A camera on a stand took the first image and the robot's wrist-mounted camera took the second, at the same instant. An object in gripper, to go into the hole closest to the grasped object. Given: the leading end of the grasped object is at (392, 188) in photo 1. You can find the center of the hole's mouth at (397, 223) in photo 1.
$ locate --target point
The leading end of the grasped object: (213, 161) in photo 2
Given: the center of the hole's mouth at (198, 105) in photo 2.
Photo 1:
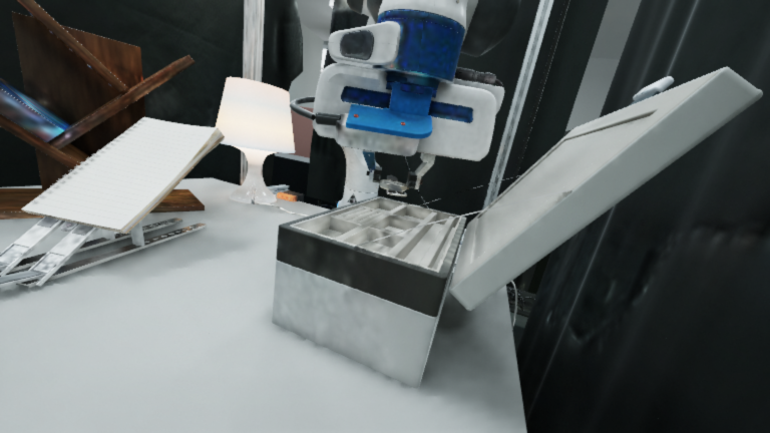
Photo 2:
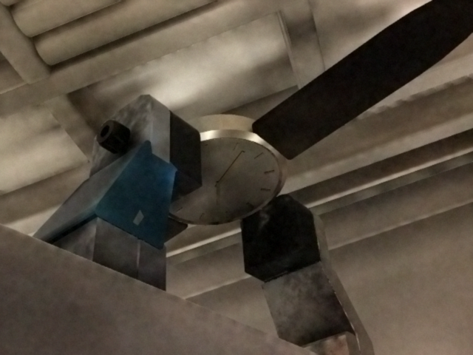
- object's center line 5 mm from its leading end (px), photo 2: (216, 176)
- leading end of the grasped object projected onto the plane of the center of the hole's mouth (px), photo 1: (387, 219)
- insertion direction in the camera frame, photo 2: [-0.19, -0.73, 0.65]
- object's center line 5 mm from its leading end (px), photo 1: (393, 184)

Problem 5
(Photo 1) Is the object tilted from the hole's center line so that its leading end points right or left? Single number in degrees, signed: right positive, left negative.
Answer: 1

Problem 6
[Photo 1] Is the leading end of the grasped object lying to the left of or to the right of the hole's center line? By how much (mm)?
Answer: left, 14.4 mm

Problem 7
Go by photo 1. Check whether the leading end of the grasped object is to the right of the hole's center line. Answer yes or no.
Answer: no

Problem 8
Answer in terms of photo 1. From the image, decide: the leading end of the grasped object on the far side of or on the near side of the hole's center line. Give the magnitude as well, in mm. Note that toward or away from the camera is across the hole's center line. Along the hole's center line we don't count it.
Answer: far side, 8.1 mm

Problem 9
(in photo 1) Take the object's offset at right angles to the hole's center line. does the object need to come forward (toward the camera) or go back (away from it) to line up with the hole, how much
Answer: forward, 8.1 mm
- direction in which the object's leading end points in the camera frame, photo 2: [-0.17, -0.74, 0.65]
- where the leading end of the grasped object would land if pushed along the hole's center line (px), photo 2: (191, 64)
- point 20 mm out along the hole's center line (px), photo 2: (207, 148)
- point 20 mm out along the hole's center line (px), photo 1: (400, 208)
